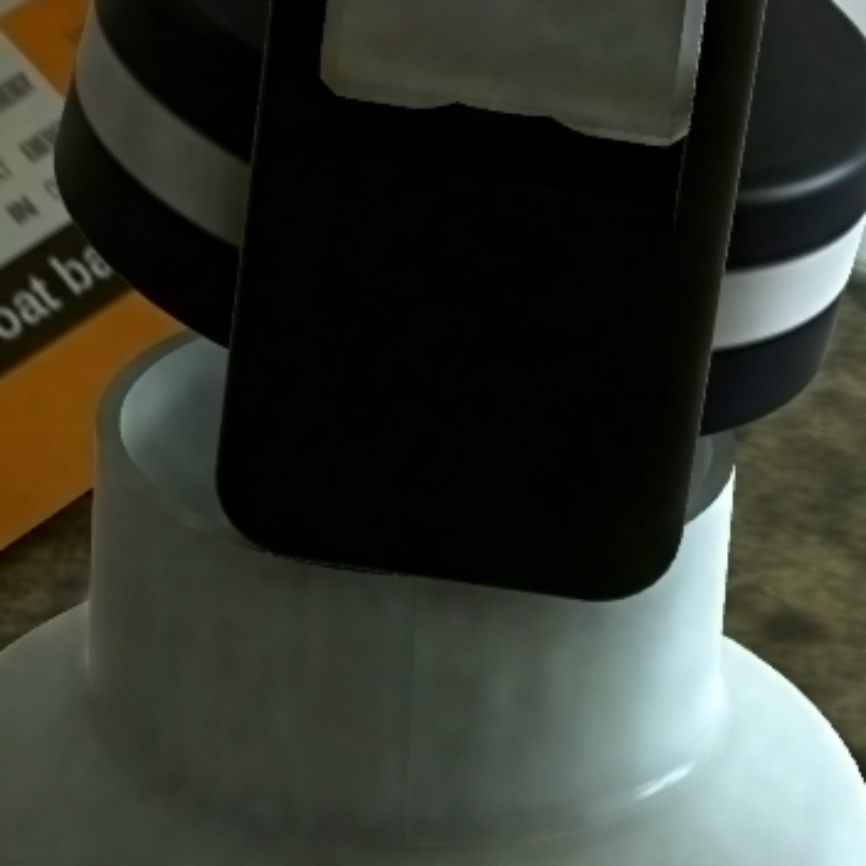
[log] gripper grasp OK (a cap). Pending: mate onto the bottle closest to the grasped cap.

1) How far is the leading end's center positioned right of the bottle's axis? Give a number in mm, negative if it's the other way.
0.8
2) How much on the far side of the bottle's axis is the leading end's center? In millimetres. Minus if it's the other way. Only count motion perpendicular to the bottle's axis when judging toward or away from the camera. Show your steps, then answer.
Leading end at (443, 248), bottle at (417, 431)
Gap along the axis ≈ 6.6 mm
Pushed straight on, it lands at (436, 368)
Its miss has a component of 63.9 px away from the camera
Scale that way ≈ 8.63 px/mm
Offset = 63.9 / 8.63 = 7.4 mm
So: 7.4
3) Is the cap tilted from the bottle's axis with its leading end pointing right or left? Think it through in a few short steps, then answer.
Leading end at (443, 248)
10 mm back along its center line: (491, 72)
If it were straight, that would be at (453, 64)
The difference has a component of 38.2 px right
At about 20.31 px/mm, that's 38.2 / 20.31 = 1.9 mm
Its back end leans asin(1.9 / 10) = 11° that way, so its leading end points left
So: left
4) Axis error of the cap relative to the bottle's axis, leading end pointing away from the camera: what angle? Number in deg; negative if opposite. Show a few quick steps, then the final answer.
If it were straight, the cap would be seen about 66° from end-on
It's seen about 65° from end-on
Its back end leans 66 - 65 = 1° toward the camera, so its leading end points away from the camera
So: 1
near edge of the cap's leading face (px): (431, 430)
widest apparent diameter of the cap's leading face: 798 px
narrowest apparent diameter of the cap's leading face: 338 px
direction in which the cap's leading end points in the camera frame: [-0.28, 0.86, 0.43]
